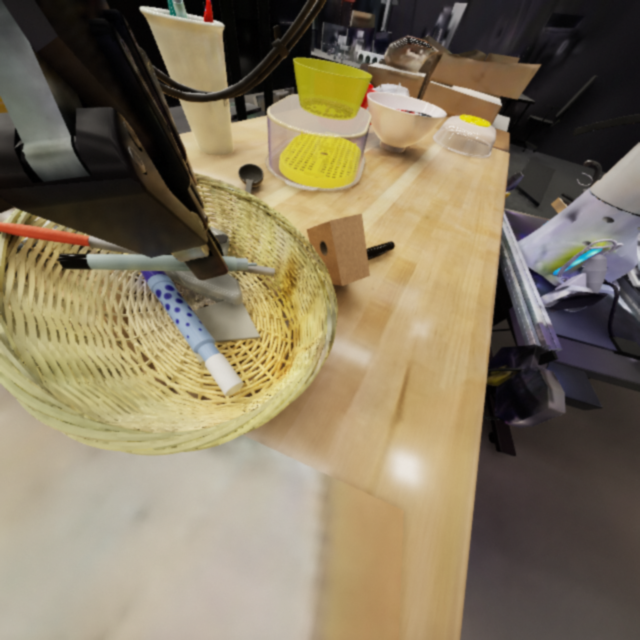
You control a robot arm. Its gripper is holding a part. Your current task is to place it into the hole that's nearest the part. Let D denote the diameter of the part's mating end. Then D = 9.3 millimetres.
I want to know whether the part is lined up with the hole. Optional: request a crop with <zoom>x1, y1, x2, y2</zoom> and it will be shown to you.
<zoom>210, 190, 380, 360</zoom>
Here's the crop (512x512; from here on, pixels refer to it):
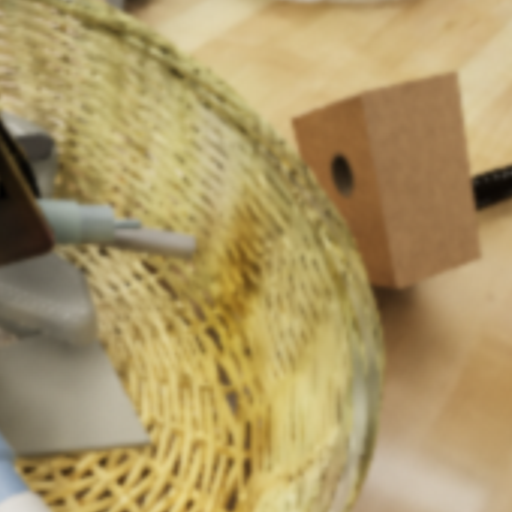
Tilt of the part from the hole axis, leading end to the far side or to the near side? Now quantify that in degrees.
Far side, 3°
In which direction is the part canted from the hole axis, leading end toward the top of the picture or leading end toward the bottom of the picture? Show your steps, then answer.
Leading end at (142, 224)
20 mm back along its center line: (64, 223)
If it were straight, that would be at (69, 244)
The difference has a component of 21.8 px toward the top of the picture
At about 4.09 px/mm, that's 21.8 / 4.09 = 5.3 mm
Its tail end leans asin(5.3 / 20) = 15° that way, so its leading end points toward the bottom of the picture
=> Down
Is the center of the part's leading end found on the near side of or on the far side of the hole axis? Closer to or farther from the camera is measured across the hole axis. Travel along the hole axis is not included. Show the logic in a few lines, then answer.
Leading end at (142, 224), hole at (342, 175)
Gap along the axis ≈ 59.6 mm
Pushed straight in, it lands at (326, 174)
Its miss has a component of 14.8 px to the far side
Scale that way ≈ 1.55 px/mm
Offset = 14.8 / 1.55 = 9.5 mm
=> Far side
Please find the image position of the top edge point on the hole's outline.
(337, 155)
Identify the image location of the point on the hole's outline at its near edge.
(351, 173)
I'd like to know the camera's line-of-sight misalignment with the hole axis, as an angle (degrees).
61°
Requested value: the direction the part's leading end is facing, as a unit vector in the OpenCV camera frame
[0.87, -0.12, 0.48]
